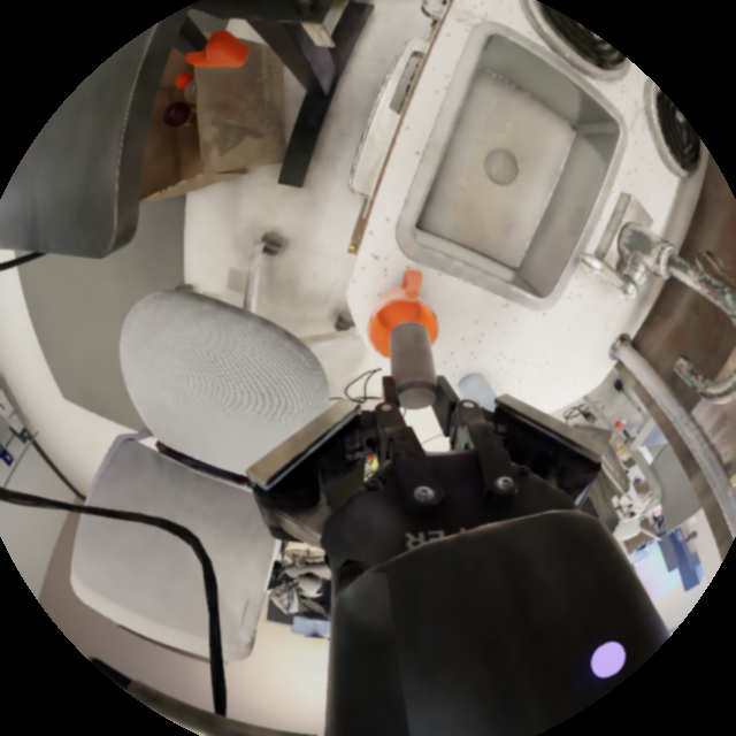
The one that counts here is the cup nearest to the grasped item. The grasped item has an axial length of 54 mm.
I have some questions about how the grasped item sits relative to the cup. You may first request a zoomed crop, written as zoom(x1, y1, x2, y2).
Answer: zoom(270, 220, 480, 430)
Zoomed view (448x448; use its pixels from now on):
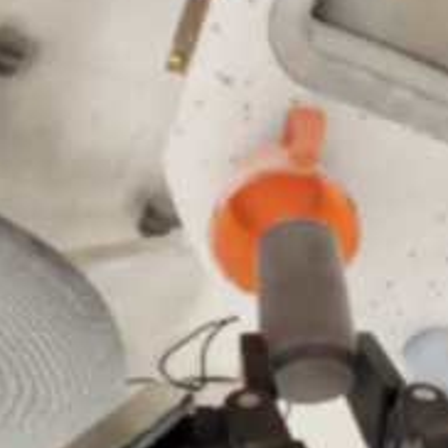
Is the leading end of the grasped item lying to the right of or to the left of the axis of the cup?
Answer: right
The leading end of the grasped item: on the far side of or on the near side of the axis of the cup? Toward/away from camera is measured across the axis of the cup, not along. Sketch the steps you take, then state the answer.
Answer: Leading end at [295, 242], cup at [285, 238]
Gap along the axis ≈ 25.8 mm
Pushed straight in, it lands at [286, 207]
Its miss has a component of 30.5 px to the near side
Scale that way ≈ 2.35 px/mm
Offset = 30.5 / 2.35 = 13.0 mm
Final answer: near side
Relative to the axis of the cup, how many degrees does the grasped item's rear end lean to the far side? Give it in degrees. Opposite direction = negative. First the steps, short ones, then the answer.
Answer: If it were straight, the grasped item would be seen about 31° from end-on
It's seen about 45° from end-on
Its rear end leans 45 - 31 = 14° to the far side, so its leading end points to the near side
Final answer: 14
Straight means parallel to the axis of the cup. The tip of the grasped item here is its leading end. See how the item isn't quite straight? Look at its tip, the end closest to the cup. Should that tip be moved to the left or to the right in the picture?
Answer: Left
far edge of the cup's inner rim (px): [298, 294]
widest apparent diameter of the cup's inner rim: 142 px
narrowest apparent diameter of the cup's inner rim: 122 px
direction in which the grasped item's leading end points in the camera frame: [0.01, -0.78, 0.62]
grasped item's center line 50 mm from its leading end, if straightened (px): [319, 341]
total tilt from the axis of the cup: 14°
